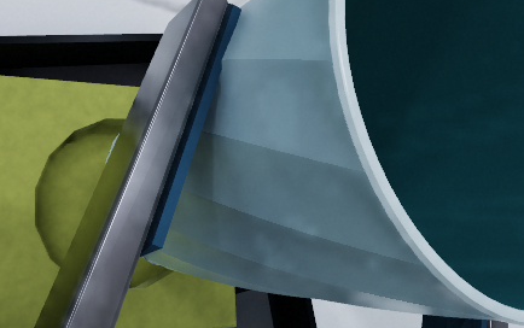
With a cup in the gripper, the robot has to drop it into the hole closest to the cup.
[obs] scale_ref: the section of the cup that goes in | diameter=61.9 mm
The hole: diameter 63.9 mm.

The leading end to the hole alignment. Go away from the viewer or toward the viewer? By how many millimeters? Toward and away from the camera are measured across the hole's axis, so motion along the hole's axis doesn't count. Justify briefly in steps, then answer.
Leading end at (185, 182), hole at (125, 201)
Gap along the axis ≈ 27.7 mm
Pushed straight in, it lands at (158, 192)
Its miss has a component of 34.6 px away from the viewer
Scale that way ≈ 2.58 px/mm
Offset = 34.6 / 2.58 = 13.4 mm
Answer: 13.4 mm toward
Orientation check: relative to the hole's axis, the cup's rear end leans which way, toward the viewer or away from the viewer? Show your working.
If it were straight, the cup would be seen about 23° from end-on
It's seen about 29° from end-on
Its rear end leans 29 - 23 = 6° away from the viewer, so its leading end points toward the viewer
Answer: Away
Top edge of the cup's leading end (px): (159, 102)
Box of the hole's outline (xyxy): [35, 118, 204, 292]
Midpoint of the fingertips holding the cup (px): (351, 104)
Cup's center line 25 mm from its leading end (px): (222, 171)
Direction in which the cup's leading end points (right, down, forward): [-0.58, 0.27, 0.77]
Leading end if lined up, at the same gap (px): (149, 193)
